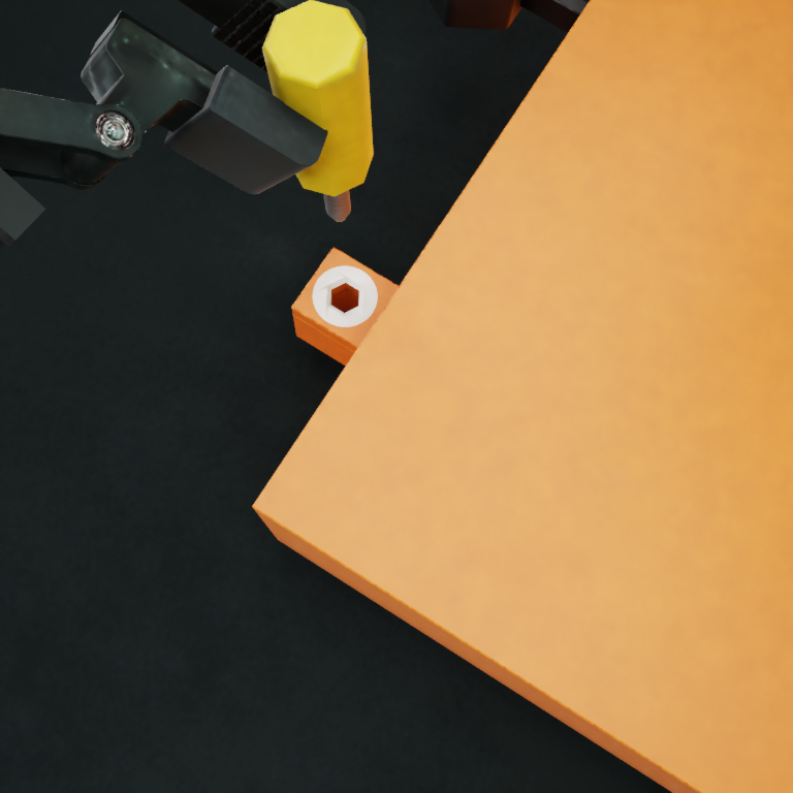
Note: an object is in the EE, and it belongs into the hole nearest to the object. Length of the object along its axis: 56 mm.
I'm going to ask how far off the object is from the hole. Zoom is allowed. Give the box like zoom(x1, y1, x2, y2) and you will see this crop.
zoom(210, 130, 460, 380)
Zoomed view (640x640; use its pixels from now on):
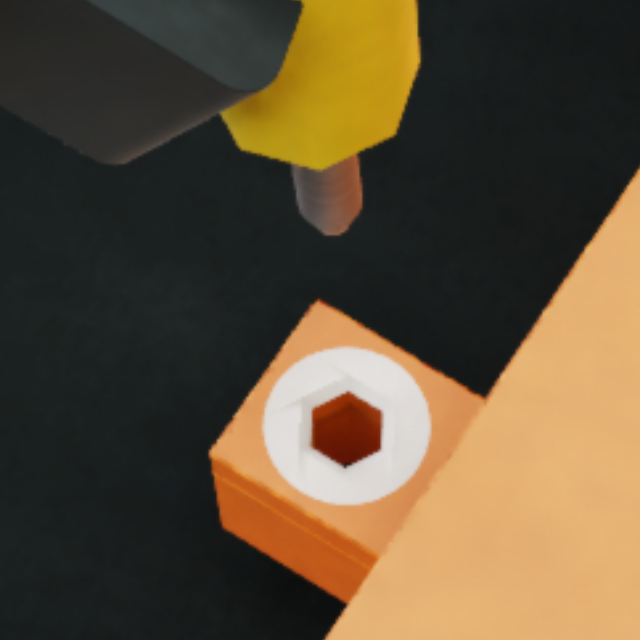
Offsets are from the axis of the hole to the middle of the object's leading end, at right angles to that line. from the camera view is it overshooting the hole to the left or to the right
to the left
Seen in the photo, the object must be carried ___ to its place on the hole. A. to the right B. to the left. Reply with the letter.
A
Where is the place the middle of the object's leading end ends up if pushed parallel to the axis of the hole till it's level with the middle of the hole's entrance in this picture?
[335, 356]
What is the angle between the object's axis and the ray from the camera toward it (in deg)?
27°
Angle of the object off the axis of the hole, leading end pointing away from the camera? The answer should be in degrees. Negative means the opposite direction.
-1
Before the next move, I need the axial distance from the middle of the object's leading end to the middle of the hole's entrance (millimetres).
28 mm
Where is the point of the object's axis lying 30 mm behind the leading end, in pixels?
[303, 18]
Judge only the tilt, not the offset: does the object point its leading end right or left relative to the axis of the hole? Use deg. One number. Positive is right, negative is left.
3
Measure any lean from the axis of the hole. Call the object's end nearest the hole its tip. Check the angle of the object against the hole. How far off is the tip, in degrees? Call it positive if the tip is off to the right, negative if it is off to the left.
+3°
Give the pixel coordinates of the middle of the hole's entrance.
[346, 425]
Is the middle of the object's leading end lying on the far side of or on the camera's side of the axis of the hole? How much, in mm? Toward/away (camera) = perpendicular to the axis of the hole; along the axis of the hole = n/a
Far side, 7 mm
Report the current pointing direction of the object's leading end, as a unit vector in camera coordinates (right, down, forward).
[0.01, 0.27, 0.96]
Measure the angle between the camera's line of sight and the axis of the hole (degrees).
20°
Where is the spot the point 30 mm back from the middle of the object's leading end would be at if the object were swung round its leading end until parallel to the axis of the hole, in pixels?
[330, 27]
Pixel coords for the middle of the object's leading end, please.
[333, 223]
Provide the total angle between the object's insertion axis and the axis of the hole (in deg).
4°
